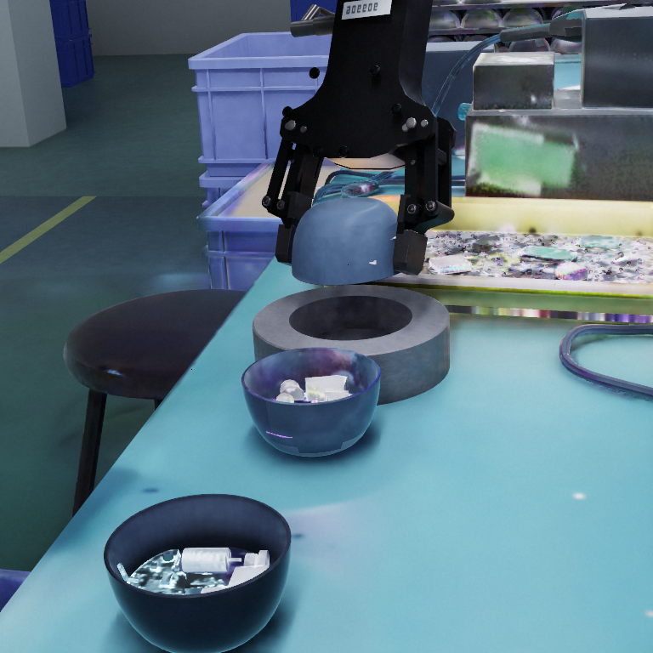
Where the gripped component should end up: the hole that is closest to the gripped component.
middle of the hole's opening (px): (350, 316)
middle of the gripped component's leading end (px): (352, 266)
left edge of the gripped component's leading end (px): (292, 272)
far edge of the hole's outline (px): (349, 295)
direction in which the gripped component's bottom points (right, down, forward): [0.11, 0.94, 0.33]
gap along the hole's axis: 26.1 mm
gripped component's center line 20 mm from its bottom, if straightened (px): (350, 229)
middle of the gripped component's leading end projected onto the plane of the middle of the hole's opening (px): (354, 314)
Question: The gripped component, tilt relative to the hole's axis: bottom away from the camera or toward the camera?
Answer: toward
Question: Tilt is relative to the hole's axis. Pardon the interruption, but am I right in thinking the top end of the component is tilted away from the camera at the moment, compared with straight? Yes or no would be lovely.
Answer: Yes
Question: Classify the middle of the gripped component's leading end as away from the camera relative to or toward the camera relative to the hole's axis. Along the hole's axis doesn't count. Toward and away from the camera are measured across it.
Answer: away
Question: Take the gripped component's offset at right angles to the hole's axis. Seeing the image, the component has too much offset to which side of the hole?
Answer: The right
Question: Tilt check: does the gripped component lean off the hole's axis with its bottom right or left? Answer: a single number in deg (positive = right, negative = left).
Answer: 4
